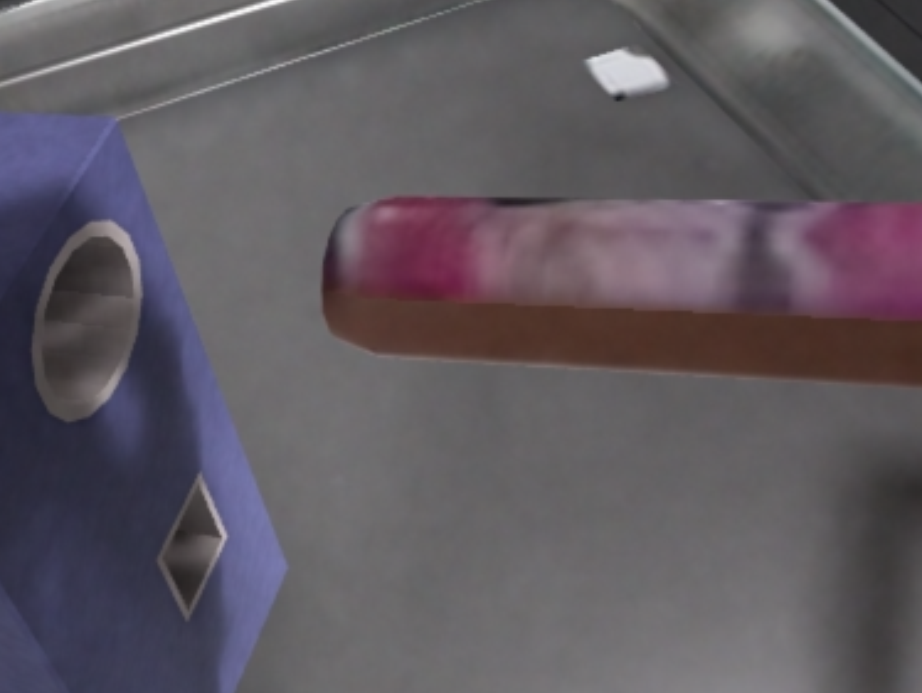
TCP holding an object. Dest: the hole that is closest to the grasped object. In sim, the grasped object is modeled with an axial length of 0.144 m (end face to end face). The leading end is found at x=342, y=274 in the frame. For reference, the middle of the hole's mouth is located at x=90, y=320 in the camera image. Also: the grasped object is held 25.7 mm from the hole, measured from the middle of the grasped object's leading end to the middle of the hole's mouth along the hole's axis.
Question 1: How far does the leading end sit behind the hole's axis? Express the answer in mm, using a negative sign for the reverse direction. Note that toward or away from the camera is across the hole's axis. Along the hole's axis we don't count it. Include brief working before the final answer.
Leading end at x=342, y=274, hole at x=90, y=320
Gap along the axis ≈ 25.7 mm
Pushed straight in, it lands at x=112, y=253
Its miss has a component of 15.5 px away from the viewer
Scale that way ≈ 5.04 px/mm
Offset = 15.5 / 5.04 = 3.1 mm
So: 3.1
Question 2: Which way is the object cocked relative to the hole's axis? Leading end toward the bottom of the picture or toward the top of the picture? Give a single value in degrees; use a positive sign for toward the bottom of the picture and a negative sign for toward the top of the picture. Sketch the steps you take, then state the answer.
Leading end at x=342, y=274
30 mm back along its center line: x=665, y=285
If it were straight, that would be at x=662, y=302
The difference has a component of 18.0 px toward the top of the picture
At about 11.54 px/mm, that's 18.0 / 11.54 = 1.6 mm
Its back end leans asin(1.6 / 30) = 3° that way, so its leading end points toward the bottom of the picture
So: 3
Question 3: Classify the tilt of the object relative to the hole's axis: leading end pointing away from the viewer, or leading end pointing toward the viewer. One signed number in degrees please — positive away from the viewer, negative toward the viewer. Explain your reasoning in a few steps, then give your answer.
If it were straight, the object would be seen about 68° from end-on
It's seen about 70° from end-on
Its back end leans 70 - 68 = 2° away from the viewer, so its leading end points toward the viewer
So: -2
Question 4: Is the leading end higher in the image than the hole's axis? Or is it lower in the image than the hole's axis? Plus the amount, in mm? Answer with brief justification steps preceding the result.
Leading end at x=342, y=274, hole at x=90, y=320
Gap along the axis ≈ 25.7 mm
Pushed straight in, it lands at x=112, y=253
Its miss has a component of 69.1 px toward the top of the picture
Scale that way ≈ 9.75 px/mm
Offset = 69.1 / 9.75 = 7.1 mm
So: higher, 7.1 mm
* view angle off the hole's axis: 59°
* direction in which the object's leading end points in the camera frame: [-0.91, -0.07, 0.41]
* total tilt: 3°
